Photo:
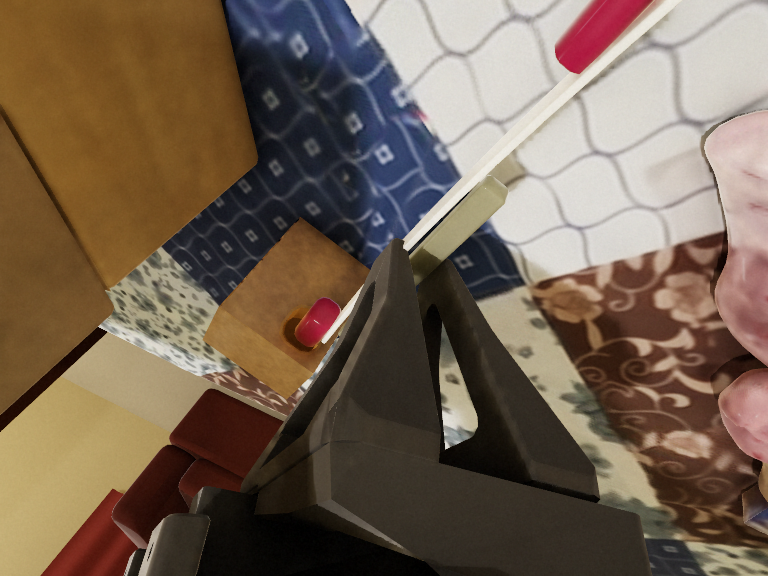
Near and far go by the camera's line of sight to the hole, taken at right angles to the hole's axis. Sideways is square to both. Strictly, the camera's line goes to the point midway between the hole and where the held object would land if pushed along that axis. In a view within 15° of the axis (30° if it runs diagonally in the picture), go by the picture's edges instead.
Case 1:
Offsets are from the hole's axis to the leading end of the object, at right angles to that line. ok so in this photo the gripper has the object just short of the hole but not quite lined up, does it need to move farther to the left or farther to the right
farther to the left
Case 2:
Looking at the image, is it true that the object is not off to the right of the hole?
No
